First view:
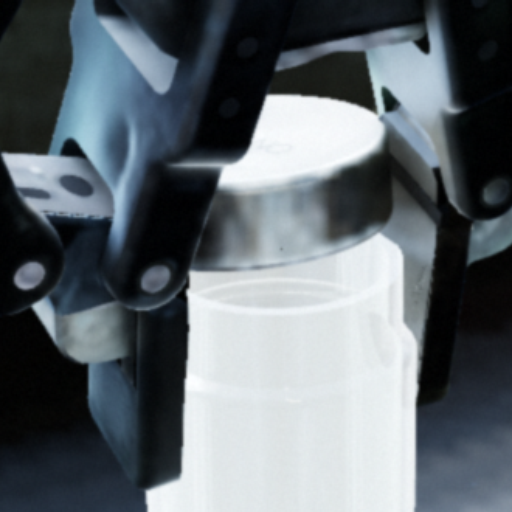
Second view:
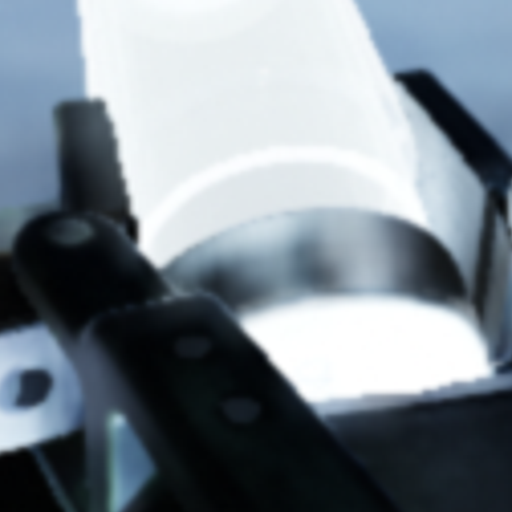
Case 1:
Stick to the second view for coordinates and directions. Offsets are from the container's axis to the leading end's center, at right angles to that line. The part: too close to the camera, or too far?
Too far
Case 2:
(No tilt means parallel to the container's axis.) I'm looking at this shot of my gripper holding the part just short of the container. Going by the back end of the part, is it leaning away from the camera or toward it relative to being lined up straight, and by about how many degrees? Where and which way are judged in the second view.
Away from the camera, 6°
